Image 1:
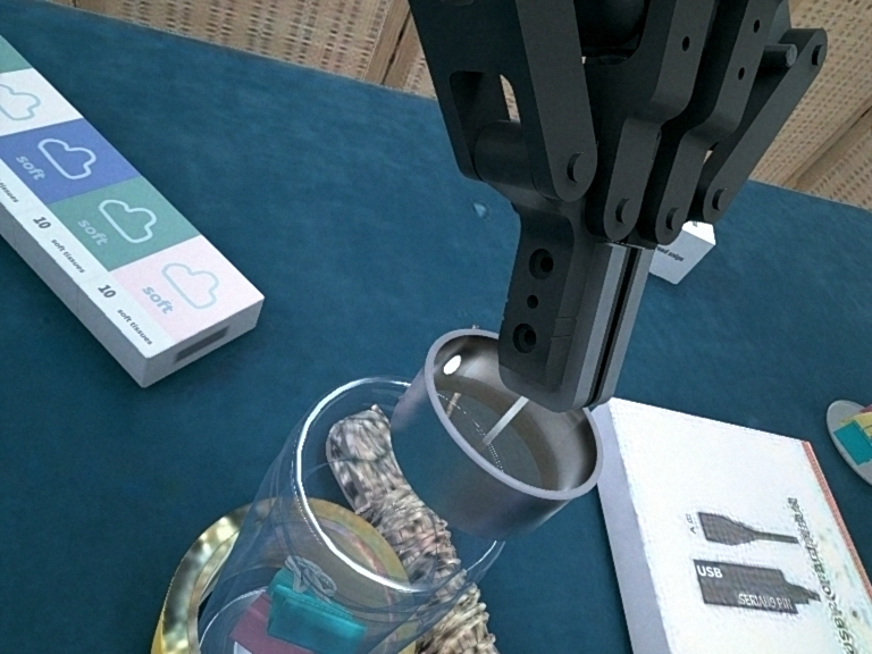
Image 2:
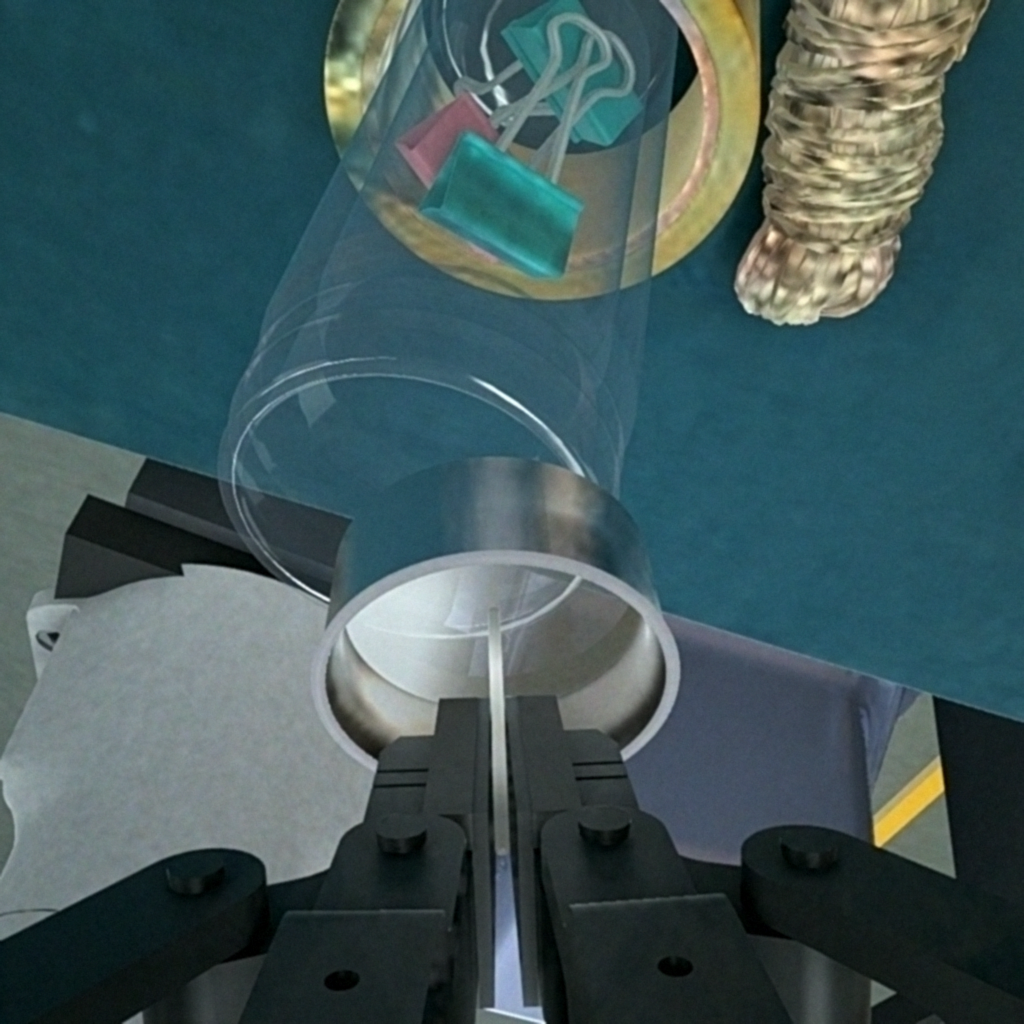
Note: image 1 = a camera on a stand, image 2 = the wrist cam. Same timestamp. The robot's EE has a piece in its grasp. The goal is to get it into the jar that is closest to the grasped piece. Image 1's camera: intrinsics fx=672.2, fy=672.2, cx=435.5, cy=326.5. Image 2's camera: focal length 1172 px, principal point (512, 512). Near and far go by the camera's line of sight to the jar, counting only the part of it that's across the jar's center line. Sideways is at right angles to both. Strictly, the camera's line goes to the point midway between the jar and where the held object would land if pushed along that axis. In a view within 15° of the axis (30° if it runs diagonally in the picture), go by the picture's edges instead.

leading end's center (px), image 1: (471, 457)
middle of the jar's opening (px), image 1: (408, 472)
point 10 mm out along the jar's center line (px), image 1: (423, 454)
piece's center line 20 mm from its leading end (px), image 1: (514, 410)
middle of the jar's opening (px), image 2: (409, 516)
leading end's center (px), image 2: (492, 579)
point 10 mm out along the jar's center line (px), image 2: (395, 563)
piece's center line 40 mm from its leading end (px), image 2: (500, 800)
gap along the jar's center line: 0.8 cm
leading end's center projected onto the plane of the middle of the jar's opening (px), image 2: (500, 542)
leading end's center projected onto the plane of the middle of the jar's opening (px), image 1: (459, 471)

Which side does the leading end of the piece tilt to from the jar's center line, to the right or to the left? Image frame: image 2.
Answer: left

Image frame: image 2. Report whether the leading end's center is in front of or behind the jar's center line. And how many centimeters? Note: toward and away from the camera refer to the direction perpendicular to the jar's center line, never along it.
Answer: behind, 0.1 cm

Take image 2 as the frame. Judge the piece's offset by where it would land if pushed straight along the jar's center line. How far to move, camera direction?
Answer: 1 mm toward the camera.

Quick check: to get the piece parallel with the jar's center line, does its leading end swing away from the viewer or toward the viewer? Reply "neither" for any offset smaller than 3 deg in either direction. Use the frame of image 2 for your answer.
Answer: toward

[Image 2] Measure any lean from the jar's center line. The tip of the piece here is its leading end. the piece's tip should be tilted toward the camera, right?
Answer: yes

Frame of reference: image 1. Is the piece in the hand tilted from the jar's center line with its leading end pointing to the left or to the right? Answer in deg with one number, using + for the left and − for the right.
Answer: 1
